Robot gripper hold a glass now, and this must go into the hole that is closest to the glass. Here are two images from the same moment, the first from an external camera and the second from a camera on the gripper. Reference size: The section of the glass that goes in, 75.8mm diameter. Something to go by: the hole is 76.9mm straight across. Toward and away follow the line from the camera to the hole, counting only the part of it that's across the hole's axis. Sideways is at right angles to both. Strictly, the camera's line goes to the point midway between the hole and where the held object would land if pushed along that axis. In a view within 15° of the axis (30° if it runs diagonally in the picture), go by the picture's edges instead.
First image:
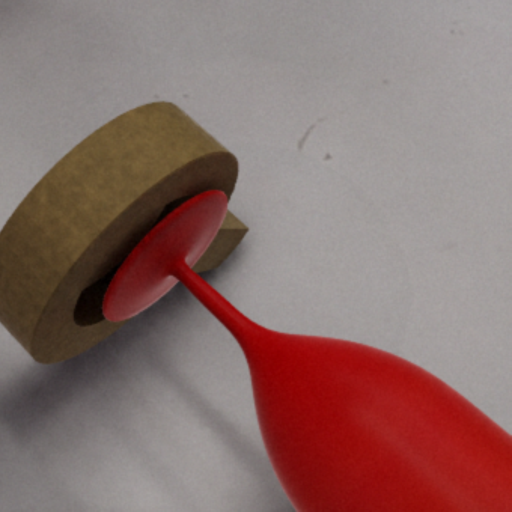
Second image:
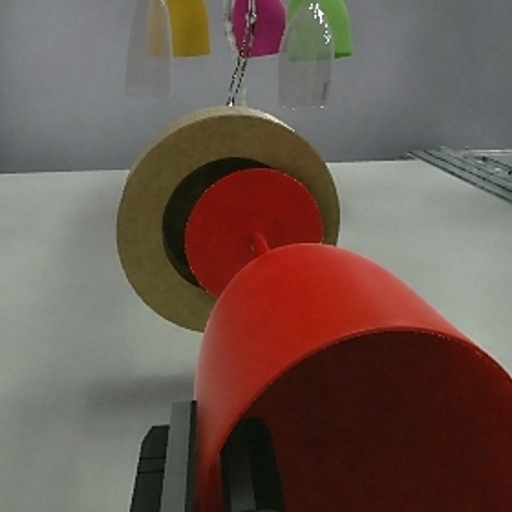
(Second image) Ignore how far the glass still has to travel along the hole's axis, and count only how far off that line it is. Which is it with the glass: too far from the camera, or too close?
Too far from the camera, 9.0 mm.

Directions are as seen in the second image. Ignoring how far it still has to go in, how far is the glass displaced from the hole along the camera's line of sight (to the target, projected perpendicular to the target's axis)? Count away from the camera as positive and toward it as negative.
+9.0 mm

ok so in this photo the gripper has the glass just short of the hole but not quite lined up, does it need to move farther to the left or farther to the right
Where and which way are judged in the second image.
farther to the left

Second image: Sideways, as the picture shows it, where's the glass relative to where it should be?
Too far right

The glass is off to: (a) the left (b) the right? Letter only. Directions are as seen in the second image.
b
